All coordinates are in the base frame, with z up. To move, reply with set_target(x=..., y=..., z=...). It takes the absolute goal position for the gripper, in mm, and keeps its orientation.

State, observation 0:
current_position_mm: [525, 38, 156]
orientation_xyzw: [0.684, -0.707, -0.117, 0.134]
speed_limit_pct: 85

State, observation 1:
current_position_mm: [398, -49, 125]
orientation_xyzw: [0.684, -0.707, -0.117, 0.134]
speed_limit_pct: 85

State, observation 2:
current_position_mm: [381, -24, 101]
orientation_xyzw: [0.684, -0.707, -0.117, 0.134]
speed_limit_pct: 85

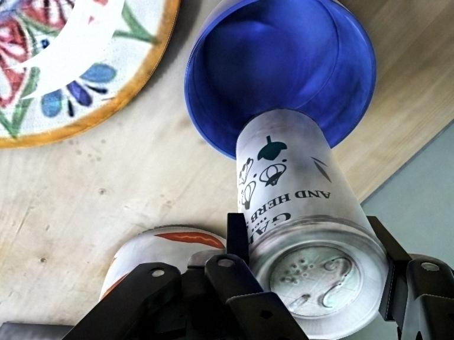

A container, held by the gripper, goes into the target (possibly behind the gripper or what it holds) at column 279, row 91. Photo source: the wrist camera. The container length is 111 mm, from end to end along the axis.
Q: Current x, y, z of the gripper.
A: [381, -24, 101]
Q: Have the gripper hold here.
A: set_target(x=381, y=-24, z=101)
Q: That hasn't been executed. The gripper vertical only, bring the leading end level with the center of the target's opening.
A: set_target(x=381, y=-24, z=77)
